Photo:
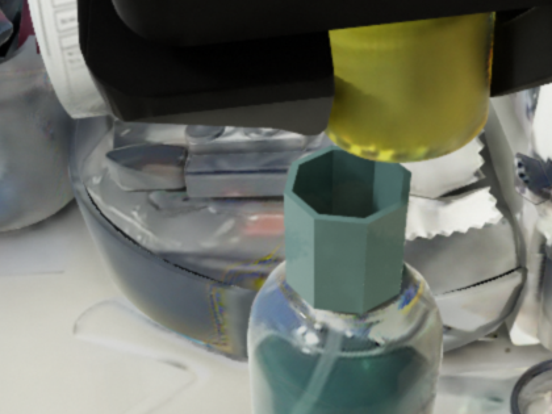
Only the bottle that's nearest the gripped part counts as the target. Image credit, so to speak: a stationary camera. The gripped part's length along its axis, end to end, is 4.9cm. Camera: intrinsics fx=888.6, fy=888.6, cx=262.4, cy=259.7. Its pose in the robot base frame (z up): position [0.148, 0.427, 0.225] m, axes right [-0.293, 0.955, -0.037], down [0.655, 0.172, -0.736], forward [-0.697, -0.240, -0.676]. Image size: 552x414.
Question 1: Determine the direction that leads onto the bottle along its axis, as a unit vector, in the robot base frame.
[0.00, 0.00, -1.00]

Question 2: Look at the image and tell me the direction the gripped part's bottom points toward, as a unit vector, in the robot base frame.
[-0.01, 0.07, -1.00]

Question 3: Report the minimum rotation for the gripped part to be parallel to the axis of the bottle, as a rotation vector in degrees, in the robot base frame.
[-4, 0, 0]

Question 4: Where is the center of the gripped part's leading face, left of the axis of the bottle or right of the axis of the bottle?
right

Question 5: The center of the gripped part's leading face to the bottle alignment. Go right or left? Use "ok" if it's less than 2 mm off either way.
left

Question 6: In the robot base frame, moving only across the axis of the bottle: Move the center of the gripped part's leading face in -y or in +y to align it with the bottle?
-y

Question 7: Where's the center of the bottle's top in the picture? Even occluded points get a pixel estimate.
[348, 182]

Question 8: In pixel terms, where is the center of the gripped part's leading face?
[401, 116]

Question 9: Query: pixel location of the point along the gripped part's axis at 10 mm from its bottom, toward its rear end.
[401, 63]

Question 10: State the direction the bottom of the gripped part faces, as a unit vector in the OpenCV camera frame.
[0.11, 0.74, 0.66]

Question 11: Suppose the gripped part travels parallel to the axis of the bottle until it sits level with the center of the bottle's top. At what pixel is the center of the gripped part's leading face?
[396, 181]

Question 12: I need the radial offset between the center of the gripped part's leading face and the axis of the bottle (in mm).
8.6
